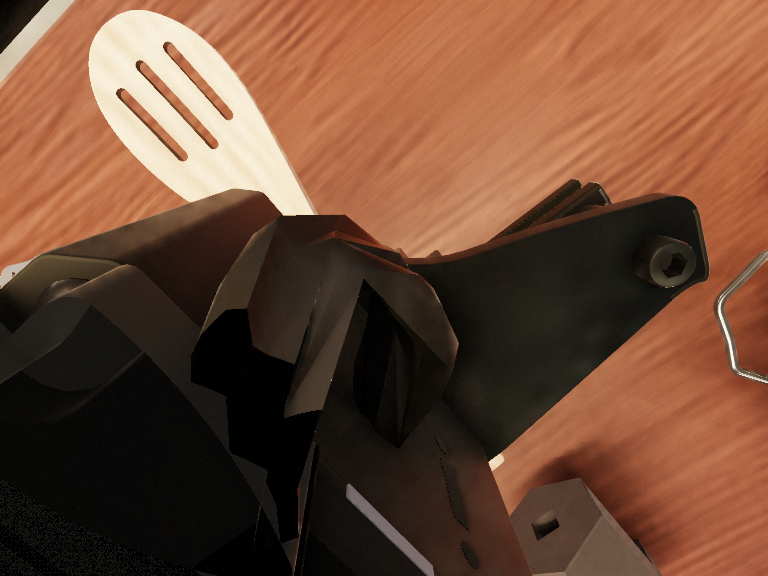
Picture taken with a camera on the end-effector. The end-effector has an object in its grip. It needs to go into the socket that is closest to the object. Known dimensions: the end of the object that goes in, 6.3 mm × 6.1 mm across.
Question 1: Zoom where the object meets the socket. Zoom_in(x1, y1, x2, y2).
zoom_in(430, 400, 590, 560)
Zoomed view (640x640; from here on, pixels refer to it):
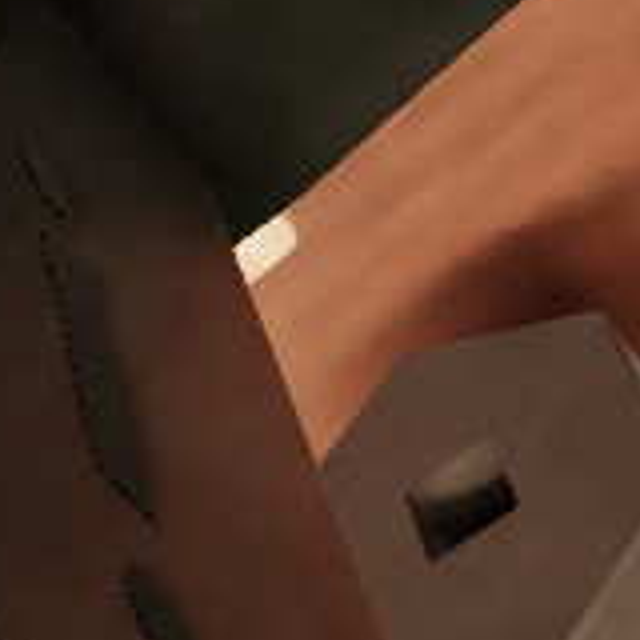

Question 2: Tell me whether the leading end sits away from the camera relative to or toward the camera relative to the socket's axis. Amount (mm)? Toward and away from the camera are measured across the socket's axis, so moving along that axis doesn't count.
Toward, 1 mm

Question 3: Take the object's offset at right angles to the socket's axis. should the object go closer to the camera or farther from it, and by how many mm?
farther from the camera, 1 mm

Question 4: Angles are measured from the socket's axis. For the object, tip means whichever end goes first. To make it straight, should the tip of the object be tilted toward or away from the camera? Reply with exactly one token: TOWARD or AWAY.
TOWARD

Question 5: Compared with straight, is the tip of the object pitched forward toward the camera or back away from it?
The tip is pitched back away from the camera.

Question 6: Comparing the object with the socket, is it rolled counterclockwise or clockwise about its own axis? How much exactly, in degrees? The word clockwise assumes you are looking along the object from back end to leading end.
Counterclockwise, 1°

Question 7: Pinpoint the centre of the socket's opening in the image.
(459, 498)

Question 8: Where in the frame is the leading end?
(259, 245)

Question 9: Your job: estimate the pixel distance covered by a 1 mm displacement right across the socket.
13.8

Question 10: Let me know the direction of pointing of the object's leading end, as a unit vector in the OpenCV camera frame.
[0.64, 0.74, 0.21]

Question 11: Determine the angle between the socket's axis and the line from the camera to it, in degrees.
54°

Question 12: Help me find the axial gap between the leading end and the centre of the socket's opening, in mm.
25 mm

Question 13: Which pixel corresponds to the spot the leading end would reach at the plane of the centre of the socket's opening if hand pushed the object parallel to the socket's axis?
(473, 496)
